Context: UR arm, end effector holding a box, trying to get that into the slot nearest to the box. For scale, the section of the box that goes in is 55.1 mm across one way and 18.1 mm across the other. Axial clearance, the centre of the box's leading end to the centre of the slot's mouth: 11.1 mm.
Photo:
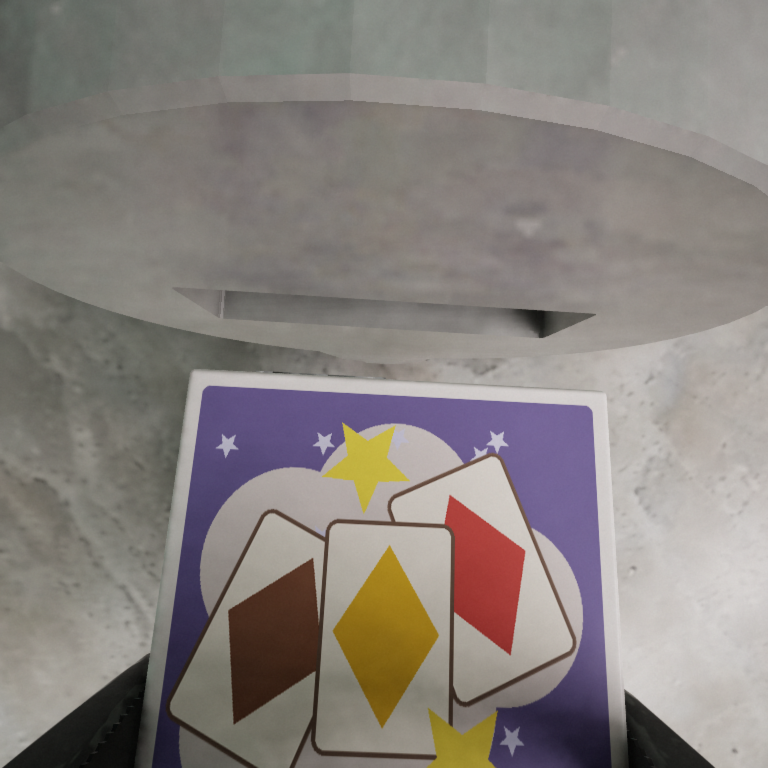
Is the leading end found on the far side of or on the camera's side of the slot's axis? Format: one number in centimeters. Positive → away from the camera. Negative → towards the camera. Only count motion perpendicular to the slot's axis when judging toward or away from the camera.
0.00

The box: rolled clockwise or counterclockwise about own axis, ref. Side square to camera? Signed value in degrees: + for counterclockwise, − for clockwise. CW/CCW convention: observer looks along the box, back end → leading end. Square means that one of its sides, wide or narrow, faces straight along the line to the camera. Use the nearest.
-3

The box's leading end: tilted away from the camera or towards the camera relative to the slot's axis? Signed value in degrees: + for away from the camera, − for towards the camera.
8
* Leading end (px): [396, 389]
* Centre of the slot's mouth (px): [384, 316]
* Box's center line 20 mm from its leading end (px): [390, 528]
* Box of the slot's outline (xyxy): [169, 286, 598, 338]
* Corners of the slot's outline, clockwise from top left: [169, 286], [598, 313], [542, 338], [219, 318]
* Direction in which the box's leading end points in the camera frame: [0.05, -0.98, 0.21]
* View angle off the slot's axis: 78°
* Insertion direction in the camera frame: [0.06, -1.00, 0.07]
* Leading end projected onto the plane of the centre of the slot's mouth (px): [400, 317]
